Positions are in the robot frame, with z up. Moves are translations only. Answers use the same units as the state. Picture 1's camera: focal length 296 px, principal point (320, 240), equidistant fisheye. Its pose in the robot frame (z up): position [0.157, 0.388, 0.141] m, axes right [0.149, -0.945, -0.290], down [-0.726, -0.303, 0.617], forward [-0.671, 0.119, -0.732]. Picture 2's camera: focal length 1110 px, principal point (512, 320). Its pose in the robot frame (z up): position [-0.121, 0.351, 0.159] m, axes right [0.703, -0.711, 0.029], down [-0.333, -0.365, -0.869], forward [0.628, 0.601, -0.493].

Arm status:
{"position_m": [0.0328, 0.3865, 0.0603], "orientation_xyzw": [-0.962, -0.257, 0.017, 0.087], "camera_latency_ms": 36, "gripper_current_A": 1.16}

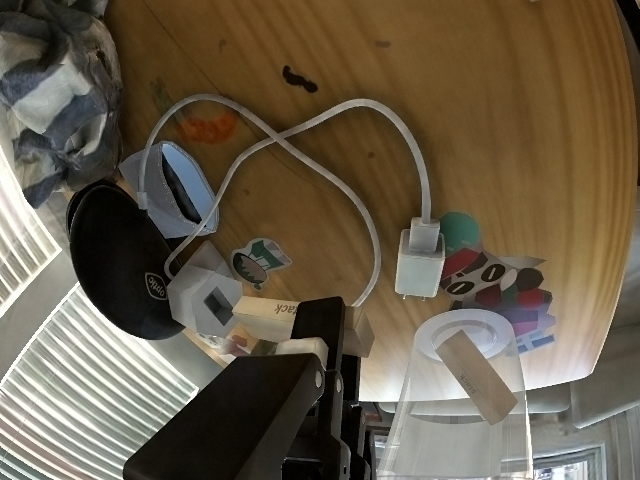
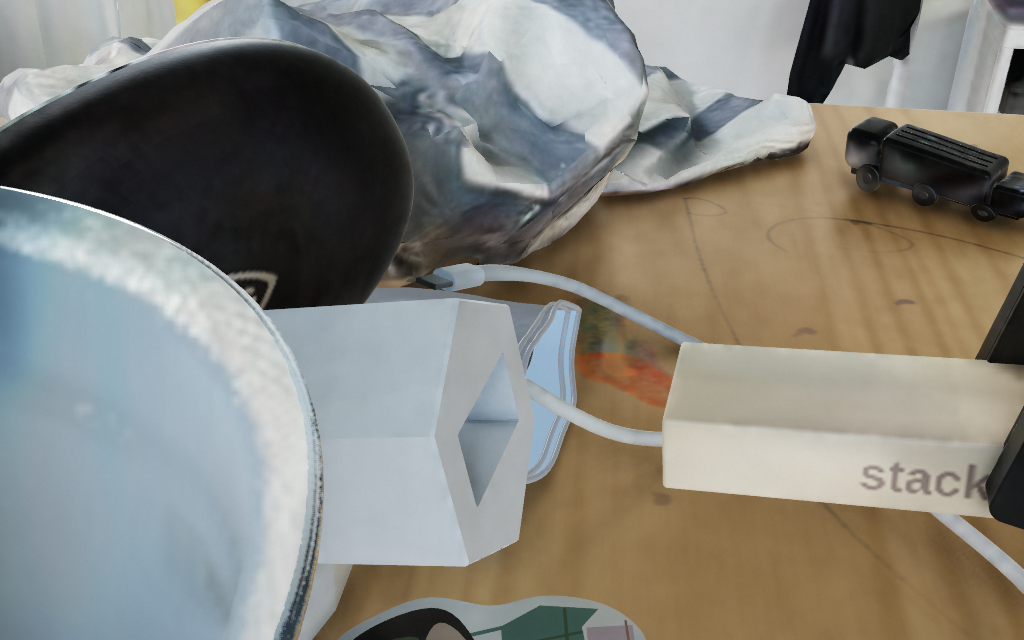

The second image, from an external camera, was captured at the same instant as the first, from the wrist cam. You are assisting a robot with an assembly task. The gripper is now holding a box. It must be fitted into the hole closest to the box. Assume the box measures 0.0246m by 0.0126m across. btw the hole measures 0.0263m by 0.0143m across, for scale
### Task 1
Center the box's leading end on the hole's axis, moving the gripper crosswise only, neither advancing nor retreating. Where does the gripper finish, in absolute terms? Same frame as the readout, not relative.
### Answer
[0.0313, 0.3854, 0.0595]
